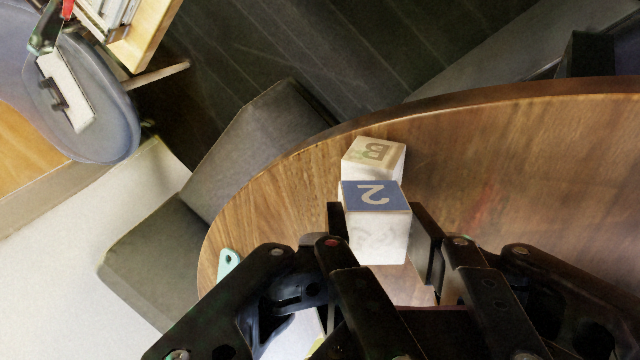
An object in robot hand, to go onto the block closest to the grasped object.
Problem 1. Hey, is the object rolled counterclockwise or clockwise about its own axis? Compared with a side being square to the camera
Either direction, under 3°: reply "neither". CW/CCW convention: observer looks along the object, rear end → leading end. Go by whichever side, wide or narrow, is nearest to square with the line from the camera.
clockwise
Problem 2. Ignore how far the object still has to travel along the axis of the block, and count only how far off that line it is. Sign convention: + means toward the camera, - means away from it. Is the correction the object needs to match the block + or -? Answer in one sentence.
The correction is -.
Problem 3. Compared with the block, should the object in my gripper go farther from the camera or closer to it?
It should go farther from the camera.
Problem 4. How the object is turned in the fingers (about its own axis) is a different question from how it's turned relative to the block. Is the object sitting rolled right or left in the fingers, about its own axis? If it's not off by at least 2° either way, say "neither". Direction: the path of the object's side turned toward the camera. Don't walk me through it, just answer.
neither
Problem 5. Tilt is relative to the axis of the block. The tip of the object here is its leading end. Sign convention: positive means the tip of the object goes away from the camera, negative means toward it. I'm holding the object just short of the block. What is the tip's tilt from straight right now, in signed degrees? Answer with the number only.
18
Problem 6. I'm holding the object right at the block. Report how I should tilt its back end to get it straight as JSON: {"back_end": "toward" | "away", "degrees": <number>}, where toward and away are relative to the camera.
{"back_end": "away", "degrees": 18}
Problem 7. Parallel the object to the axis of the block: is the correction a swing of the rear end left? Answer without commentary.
yes
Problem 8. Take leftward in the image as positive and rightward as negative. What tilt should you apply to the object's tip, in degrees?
-22°
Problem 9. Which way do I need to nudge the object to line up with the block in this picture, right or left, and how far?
Left, 5 mm
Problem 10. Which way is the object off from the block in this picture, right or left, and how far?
Right, 5 mm
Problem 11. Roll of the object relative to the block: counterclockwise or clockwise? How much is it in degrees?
clockwise, 2°
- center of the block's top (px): (365, 187)
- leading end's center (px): (365, 204)
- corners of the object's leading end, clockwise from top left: (338, 179), (397, 179), (390, 228), (336, 228)
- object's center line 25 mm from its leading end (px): (374, 233)
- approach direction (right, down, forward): [0.40, -0.56, 0.73]
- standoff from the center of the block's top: 16 mm
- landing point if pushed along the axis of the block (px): (374, 187)
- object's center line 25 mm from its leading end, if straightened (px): (349, 237)
